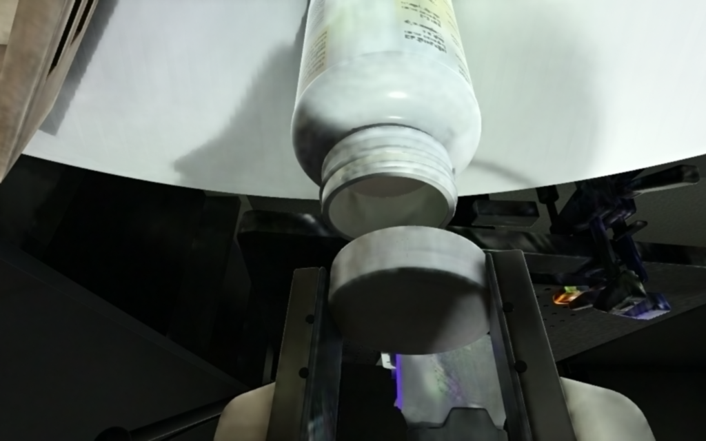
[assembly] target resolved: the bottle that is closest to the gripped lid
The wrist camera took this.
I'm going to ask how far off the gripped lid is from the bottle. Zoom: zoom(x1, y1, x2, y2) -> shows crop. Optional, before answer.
zoom(250, 110, 560, 420)
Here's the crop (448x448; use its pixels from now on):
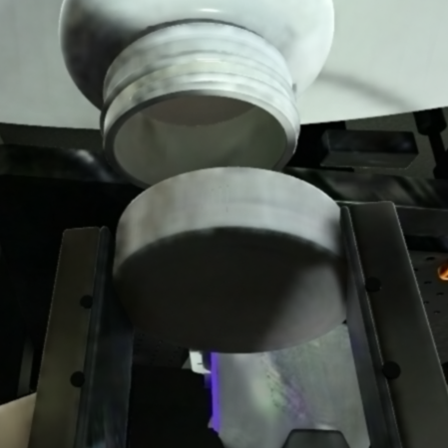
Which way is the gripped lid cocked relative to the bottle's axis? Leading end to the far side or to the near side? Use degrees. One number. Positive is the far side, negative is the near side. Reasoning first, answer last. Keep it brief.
If it were straight, the gripped lid would be seen about 65° from end-on
It's seen about 55° from end-on
Its back end leans 65 - 55 = 10° to the near side, so its leading end points to the far side
Answer: 10
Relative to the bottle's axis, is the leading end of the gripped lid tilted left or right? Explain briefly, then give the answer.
Leading end at (229, 243)
10 mm back along its center line: (231, 294)
If it were straight, that would be at (233, 299)
The difference has a component of 2.4 px left
At about 6.15 px/mm, that's 2.4 / 6.15 = 0.4 mm
Its back end leans asin(0.4 / 10) = 2° that way, so its leading end points right
Answer: Right
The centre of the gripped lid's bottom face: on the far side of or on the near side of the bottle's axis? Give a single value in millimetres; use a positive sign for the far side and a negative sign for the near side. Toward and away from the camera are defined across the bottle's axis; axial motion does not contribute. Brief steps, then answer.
Leading end at (229, 243), bottle at (198, 151)
Gap along the axis ≈ 15.7 mm
Pushed straight on, it lands at (224, 168)
Its miss has a component of 18.9 px to the far side
Scale that way ≈ 2.93 px/mm
Offset = 18.9 / 2.93 = 6.5 mm
Answer: 6.5
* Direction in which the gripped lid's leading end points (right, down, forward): [0.07, -0.72, 0.69]
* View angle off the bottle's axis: 56°
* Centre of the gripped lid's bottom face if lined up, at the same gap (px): (202, 228)
